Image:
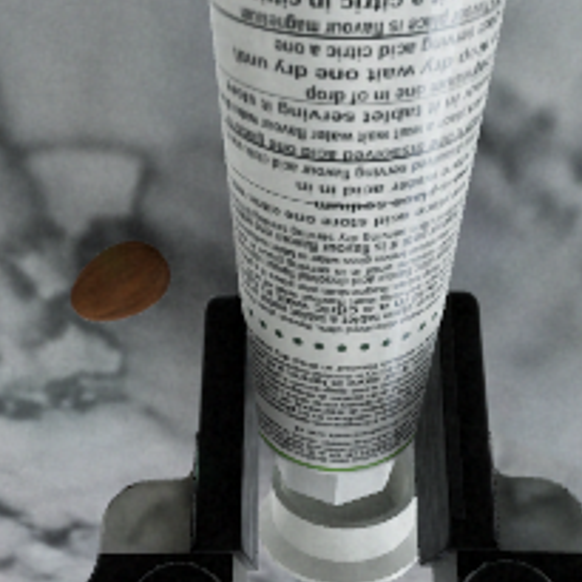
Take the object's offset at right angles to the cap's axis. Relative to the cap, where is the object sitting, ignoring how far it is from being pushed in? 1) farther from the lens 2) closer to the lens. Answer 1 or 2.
2
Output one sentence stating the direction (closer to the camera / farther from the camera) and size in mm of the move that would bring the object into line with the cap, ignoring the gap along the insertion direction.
Move it 2 mm farther from the camera.
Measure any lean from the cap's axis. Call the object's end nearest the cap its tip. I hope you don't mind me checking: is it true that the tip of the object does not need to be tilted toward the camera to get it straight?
No
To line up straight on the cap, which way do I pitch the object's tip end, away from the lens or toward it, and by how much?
Toward the lens, 13°
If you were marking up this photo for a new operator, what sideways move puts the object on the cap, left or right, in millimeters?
Right, 2 mm
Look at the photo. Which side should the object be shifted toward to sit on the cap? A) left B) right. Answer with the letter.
B
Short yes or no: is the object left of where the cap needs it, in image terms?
Yes
